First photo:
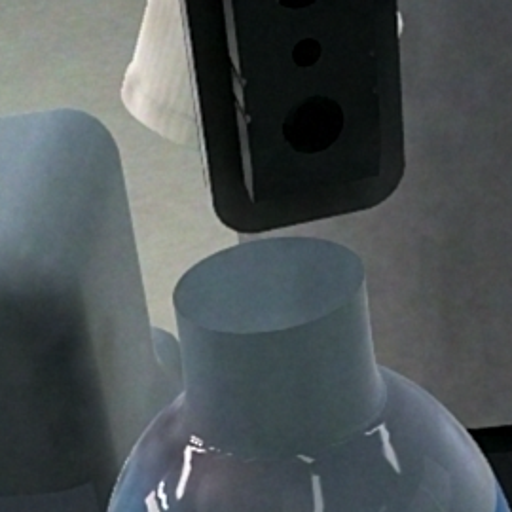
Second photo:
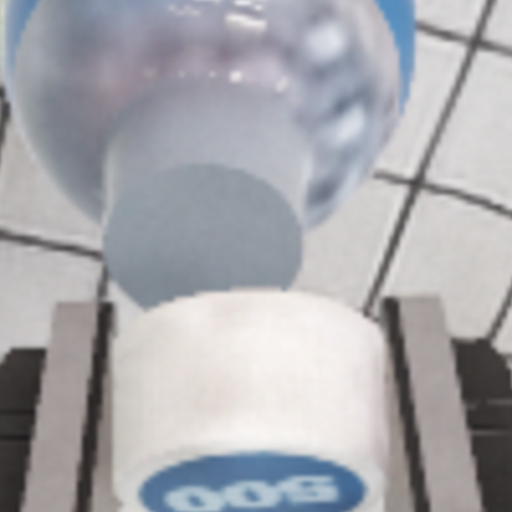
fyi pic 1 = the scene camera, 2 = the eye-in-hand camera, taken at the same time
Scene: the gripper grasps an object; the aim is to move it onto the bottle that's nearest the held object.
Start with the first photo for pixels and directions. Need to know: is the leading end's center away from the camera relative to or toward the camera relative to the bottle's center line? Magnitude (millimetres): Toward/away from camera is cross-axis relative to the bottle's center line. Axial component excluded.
5 mm away
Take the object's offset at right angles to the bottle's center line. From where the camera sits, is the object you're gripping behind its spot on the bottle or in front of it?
Behind
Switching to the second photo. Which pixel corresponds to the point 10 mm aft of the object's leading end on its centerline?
(250,435)
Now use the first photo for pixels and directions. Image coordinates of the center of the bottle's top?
(266,282)
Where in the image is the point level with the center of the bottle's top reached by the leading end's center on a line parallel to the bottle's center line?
(259,264)
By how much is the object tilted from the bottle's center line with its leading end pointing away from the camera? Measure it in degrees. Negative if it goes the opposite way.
-3
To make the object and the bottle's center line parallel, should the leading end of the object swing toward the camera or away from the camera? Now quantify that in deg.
3 deg away
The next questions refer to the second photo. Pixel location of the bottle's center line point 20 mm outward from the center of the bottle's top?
(201,352)
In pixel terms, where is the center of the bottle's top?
(203,248)
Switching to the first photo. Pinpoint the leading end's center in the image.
(241,121)
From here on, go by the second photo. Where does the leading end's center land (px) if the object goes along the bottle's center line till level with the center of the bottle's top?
(246,246)
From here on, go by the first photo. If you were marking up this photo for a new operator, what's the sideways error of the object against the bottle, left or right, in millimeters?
Left, 1 mm
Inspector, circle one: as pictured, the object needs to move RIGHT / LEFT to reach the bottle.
Right
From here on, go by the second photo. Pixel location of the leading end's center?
(248,354)
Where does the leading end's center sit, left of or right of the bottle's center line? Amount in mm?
5 mm right
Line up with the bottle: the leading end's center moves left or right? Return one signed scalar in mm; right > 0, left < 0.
-5
